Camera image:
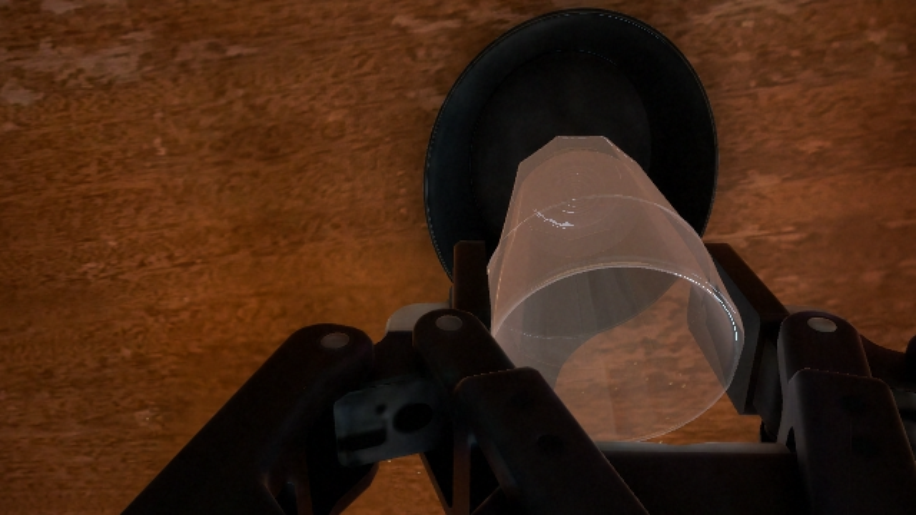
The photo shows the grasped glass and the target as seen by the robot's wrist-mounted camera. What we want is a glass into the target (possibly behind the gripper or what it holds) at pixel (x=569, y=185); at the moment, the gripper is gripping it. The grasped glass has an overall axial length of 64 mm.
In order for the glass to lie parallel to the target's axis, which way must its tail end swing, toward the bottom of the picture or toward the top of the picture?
up
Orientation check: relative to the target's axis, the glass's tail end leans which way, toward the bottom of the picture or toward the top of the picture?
down
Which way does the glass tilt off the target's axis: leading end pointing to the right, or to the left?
left
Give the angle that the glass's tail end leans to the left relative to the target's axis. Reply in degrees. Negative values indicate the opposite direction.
-4
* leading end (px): [574, 189]
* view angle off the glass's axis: 33 degrees
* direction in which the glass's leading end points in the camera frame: [0.02, -0.60, 0.80]
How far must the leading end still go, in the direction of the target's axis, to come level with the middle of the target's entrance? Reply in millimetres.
Unclear from nearly end-on: probably 4 to 26 mm. A look from the side would help.
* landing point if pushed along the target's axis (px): [572, 180]
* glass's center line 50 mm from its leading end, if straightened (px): [589, 242]
